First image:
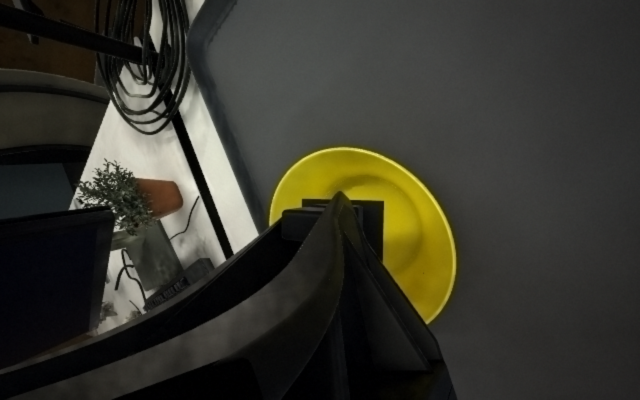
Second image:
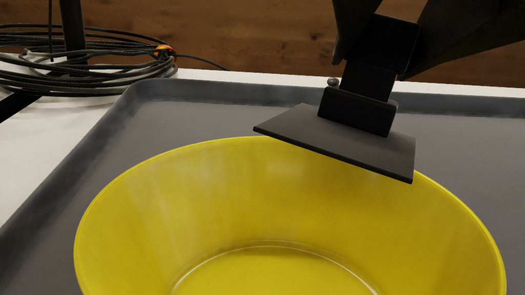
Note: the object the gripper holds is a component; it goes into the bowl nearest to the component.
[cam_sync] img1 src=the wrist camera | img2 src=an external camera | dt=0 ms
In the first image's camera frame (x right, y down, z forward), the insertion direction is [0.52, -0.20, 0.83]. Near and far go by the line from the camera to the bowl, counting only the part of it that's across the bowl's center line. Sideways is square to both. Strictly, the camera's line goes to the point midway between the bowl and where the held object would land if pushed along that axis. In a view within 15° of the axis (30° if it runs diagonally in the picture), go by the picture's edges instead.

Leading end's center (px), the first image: (339, 249)
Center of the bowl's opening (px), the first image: (340, 247)
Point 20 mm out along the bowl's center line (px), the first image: (329, 256)
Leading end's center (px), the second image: (344, 137)
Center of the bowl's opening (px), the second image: (287, 214)
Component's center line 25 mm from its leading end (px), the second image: (361, 81)
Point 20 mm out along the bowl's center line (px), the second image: (290, 175)
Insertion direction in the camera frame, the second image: [-0.05, 0.91, 0.42]
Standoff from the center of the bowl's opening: 35 mm
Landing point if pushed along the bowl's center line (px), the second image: (334, 206)
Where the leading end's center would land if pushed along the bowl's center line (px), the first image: (358, 232)
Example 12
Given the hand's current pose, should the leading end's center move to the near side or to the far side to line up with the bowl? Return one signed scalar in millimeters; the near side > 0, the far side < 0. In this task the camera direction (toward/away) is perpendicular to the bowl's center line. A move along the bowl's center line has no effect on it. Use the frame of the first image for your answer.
-24
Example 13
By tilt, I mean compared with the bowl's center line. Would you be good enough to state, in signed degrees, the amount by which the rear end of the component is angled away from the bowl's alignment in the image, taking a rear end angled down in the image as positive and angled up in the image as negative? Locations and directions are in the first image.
-2°
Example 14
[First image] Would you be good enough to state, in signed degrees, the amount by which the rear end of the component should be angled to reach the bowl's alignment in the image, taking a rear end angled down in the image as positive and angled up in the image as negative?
+2°
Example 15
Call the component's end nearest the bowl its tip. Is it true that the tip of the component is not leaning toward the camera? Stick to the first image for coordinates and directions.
Yes
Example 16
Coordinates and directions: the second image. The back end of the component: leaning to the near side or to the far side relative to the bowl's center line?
Far side
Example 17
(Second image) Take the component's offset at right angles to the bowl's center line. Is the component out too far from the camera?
Yes
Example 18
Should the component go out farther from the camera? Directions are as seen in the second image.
No
